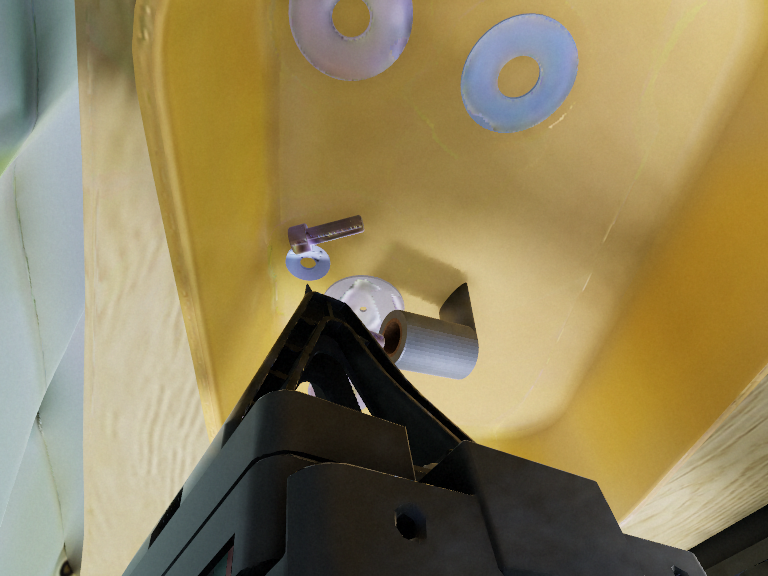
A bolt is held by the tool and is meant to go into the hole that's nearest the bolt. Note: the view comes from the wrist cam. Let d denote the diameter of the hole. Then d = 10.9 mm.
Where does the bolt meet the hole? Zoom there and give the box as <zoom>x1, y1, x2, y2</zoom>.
<zoom>350, 300, 450, 400</zoom>
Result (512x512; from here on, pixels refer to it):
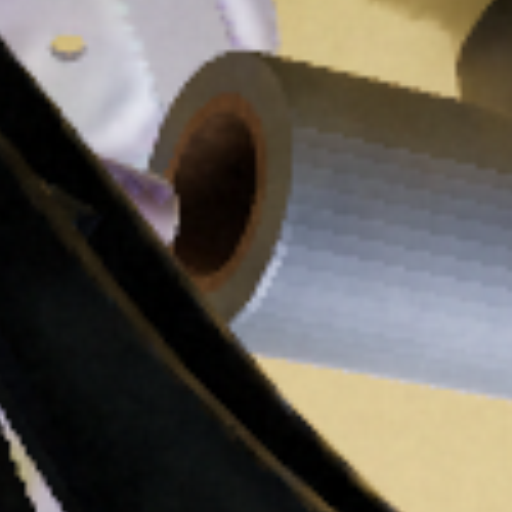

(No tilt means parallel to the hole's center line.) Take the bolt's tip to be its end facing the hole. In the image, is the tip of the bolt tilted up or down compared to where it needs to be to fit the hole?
down

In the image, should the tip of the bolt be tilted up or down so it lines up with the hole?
up

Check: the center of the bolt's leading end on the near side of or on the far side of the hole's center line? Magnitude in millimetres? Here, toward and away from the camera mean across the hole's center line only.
7 mm to the near side

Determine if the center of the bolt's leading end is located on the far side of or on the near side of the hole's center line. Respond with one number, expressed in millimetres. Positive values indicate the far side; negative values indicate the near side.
-7
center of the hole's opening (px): (211, 193)
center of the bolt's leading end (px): (155, 228)
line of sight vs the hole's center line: 60.3°
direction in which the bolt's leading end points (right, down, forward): [0.83, 0.34, 0.45]
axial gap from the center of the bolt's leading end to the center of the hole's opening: 7 mm
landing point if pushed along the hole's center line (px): (254, 248)
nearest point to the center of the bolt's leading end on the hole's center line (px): (115, 173)
